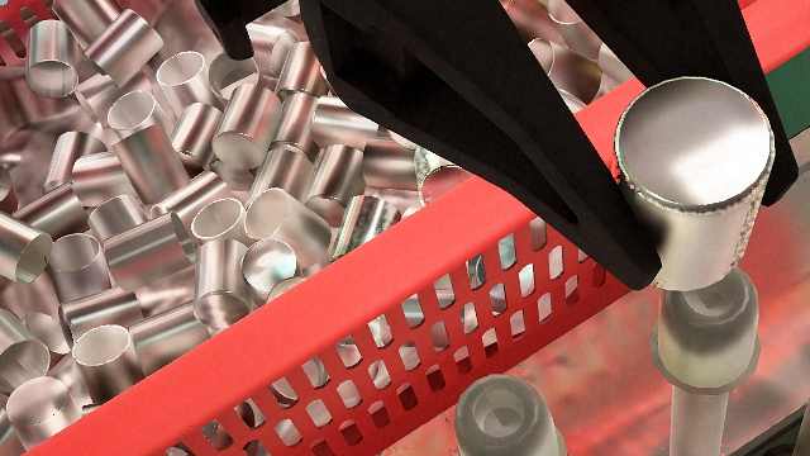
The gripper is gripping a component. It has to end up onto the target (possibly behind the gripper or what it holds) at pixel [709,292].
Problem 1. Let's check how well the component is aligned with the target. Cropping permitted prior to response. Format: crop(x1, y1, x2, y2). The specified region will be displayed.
crop(400, 46, 810, 456)
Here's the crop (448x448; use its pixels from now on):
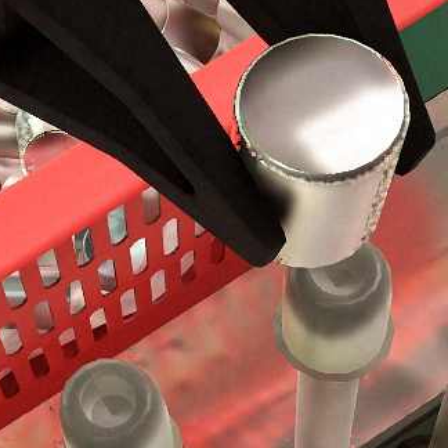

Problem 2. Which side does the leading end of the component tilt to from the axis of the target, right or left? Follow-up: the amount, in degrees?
left, 4.4 deg

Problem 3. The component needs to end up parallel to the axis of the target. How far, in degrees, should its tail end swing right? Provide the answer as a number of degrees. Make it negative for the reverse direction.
-4.4

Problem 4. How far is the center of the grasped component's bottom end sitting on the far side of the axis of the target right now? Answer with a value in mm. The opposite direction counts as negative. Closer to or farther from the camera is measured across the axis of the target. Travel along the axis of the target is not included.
-5

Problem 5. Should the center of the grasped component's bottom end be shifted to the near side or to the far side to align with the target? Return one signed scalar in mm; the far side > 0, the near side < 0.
5

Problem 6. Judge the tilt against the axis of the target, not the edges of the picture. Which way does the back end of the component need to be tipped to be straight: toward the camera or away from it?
The back end needs to be tipped away from the camera.

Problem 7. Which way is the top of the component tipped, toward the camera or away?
toward
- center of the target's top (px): [338, 269]
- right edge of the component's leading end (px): [381, 203]
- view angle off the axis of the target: 28.1 deg
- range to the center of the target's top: 26.1 cm
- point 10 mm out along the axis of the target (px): [340, 243]
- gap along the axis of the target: 35 mm
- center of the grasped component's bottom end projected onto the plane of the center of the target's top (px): [301, 292]
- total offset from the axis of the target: 9 mm
